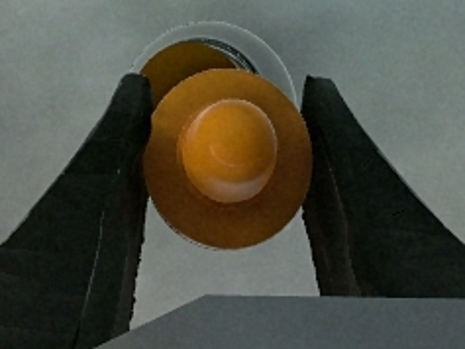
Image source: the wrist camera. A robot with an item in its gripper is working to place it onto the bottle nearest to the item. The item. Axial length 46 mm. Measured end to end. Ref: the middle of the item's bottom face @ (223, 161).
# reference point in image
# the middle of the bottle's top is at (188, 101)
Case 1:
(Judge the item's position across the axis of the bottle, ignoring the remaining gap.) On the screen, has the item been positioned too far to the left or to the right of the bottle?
It has been positioned too far to the right.

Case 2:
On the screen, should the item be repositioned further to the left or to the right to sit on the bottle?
It should be repositioned further to the left.

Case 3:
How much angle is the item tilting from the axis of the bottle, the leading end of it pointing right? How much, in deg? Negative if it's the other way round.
-5

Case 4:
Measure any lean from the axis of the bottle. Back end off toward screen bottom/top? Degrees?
Toward screen top, 6°

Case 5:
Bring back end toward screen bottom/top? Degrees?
Toward screen bottom, 6°

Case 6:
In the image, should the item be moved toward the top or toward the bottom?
Top

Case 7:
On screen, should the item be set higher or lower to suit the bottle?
higher
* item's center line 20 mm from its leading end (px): (228, 154)
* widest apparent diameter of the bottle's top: 122 px
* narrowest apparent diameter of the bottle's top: 115 px
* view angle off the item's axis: 4°
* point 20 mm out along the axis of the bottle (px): (179, 97)

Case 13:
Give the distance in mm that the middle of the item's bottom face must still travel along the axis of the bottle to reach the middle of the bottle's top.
Unclear from nearly end-on: probably 4 to 20 mm. A side view would help.
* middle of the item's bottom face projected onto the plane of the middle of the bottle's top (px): (225, 160)
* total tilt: 7°
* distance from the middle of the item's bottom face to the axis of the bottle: 14.1 mm
